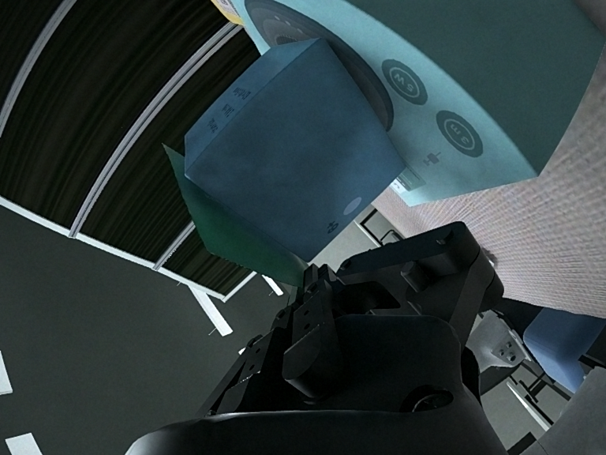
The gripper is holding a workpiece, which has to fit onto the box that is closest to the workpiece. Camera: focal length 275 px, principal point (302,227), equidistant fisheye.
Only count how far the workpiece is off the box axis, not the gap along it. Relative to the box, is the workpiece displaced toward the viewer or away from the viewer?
Toward the viewer
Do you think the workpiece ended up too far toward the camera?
Yes
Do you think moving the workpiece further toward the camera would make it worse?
Yes
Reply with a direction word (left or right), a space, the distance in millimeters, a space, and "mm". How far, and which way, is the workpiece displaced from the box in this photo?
right 14.1 mm
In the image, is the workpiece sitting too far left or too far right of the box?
Right
